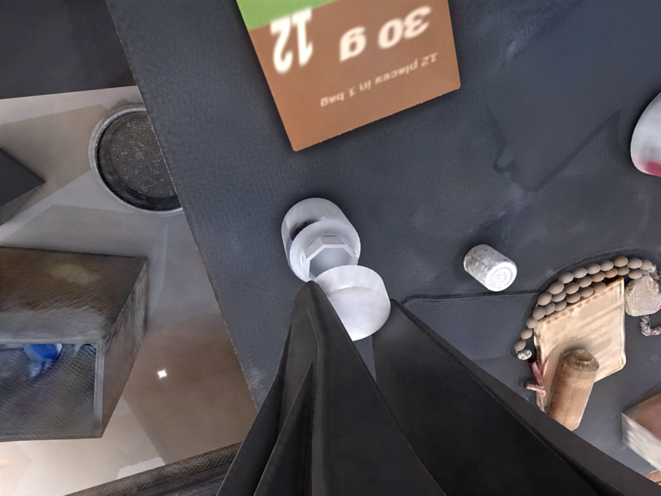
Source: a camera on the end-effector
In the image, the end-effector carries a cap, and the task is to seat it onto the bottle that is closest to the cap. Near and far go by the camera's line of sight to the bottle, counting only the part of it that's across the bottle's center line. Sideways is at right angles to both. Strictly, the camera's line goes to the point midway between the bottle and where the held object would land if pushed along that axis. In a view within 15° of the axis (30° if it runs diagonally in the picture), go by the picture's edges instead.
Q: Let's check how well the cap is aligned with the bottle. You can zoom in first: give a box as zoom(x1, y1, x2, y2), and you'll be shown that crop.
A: zoom(240, 180, 400, 340)
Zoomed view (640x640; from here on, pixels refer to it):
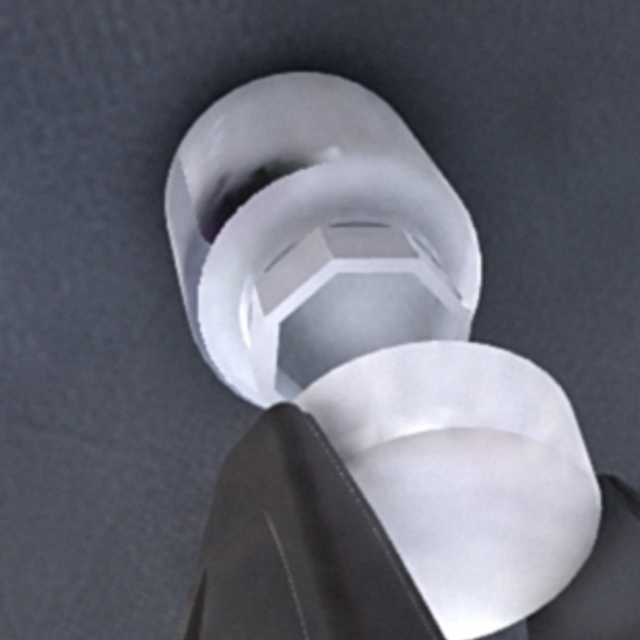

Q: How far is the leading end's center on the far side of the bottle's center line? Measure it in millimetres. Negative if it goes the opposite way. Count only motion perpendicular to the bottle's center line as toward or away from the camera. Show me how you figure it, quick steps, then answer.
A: Leading end at [417, 448], bottle at [366, 354]
Gap along the axis ≈ 18.5 mm
Pushed straight on, it lands at [369, 345]
Its miss has a component of 7.2 px towards the camera
Scale that way ≈ 8.77 px/mm
Offset = 7.2 / 8.77 = 0.8 mm
Answer: -0.8

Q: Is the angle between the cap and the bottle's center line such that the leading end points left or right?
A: Right

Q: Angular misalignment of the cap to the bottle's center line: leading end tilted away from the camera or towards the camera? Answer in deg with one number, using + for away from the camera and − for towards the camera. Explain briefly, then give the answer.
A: Leading end at [417, 448]
10 mm back along its center line: [437, 538]
If it were straight, that would be at [449, 516]
The difference has a component of 16.9 px away from the camera
At about 9.87 px/mm, that's 16.9 / 9.87 = 1.7 mm
Its tail end leans asin(1.7 / 10) = 10° that way, so its leading end points towards the camera
Answer: -10

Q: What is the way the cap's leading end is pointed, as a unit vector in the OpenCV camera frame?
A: [-0.13, -0.62, 0.77]
